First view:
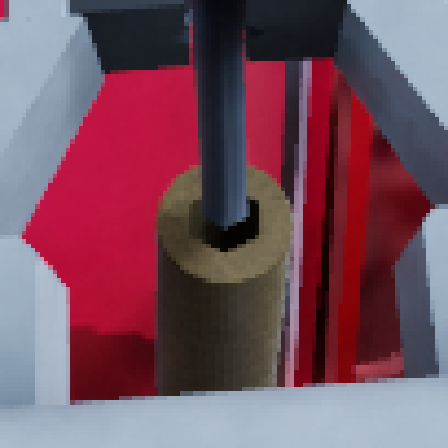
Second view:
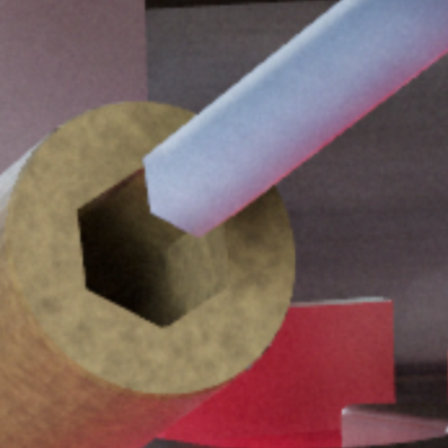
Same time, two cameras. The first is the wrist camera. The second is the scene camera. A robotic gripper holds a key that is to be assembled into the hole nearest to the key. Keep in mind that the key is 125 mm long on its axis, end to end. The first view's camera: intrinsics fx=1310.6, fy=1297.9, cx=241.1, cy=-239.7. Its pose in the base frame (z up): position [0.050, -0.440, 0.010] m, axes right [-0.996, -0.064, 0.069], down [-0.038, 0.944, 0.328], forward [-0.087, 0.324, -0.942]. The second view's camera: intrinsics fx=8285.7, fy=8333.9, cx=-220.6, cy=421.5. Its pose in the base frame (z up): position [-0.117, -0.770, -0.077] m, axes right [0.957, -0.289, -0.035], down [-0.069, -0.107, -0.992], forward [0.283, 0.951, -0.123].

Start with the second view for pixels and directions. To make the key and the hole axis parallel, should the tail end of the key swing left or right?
left
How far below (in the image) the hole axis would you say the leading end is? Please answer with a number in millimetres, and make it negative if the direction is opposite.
-1.9
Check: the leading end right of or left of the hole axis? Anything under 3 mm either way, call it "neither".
neither
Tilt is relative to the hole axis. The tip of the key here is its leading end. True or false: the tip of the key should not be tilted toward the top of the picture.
False
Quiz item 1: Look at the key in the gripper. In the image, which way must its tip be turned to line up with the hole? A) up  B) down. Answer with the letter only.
A
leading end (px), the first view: (225, 205)
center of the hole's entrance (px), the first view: (225, 219)
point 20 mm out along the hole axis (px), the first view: (230, 125)
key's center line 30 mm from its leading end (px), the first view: (216, 58)
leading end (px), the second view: (191, 184)
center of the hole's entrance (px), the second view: (154, 247)
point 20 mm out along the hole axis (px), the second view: (280, 147)
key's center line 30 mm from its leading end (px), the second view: (420, 9)
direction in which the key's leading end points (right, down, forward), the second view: [-0.36, 0.28, 0.89]
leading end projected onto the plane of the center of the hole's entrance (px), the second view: (153, 215)
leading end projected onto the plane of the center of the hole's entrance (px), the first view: (223, 232)
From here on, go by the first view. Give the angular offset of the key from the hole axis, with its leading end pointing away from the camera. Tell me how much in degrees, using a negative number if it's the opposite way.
2
